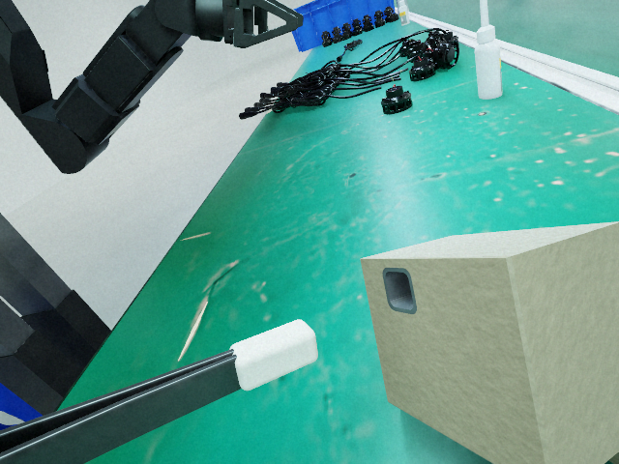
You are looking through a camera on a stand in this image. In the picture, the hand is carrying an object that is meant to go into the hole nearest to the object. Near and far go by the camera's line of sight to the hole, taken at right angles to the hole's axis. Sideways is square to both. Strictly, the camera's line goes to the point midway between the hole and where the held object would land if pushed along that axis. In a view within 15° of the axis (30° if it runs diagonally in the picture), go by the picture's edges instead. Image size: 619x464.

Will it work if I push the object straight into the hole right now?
No. Tilt the object's rear end 3 deg toward the top of the picture and 3 deg nearer to the camera, pivoting on its leading end. Roll it 17 deg anticlockwise, as seen from its rear end. Shift the object 4.6 mm toward the top of the picture and 2.6 mm further from the camera. Then guide it straight in.
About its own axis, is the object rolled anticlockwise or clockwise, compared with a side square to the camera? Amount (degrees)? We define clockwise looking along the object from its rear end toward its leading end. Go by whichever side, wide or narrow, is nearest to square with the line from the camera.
Clockwise, 36 deg
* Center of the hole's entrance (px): [398, 290]
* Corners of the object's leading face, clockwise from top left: [301, 315], [317, 330], [321, 361], [306, 344]
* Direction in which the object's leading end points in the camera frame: [0.89, -0.25, 0.39]
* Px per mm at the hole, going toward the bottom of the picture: 3.6
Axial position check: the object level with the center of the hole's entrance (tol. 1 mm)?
No
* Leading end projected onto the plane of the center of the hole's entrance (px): [410, 304]
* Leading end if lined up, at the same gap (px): [302, 320]
